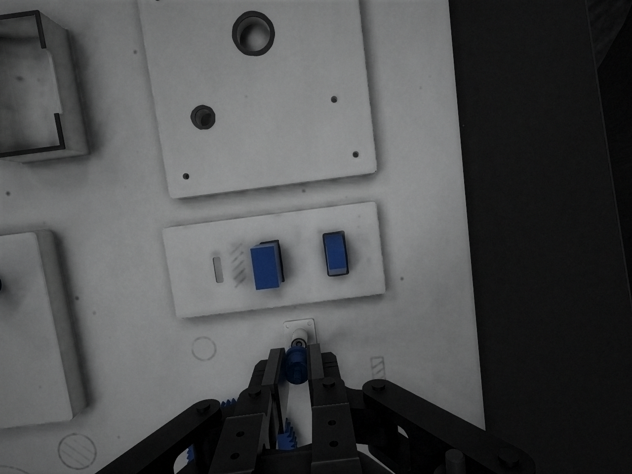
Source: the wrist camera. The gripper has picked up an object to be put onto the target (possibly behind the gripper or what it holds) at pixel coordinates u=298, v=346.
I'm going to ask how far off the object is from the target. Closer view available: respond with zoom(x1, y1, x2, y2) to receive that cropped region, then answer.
zoom(250, 320, 350, 420)
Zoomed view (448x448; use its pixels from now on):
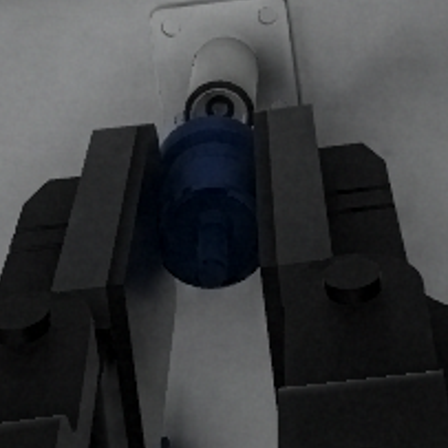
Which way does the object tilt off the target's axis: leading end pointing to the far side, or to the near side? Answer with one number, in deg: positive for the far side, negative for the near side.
-5
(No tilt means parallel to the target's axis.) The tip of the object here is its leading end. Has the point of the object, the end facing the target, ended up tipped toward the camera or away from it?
Toward the camera
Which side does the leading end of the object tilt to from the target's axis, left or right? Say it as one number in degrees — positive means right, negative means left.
-3
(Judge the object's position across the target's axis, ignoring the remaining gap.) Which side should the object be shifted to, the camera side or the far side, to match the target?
The camera side, 4.5 mm.
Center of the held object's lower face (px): (213, 167)
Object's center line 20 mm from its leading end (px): (211, 266)
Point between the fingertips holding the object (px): (213, 227)
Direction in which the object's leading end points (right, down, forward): [-0.04, -0.18, 0.98]
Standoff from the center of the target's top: 0.0042 m
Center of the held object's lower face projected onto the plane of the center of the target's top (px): (215, 152)
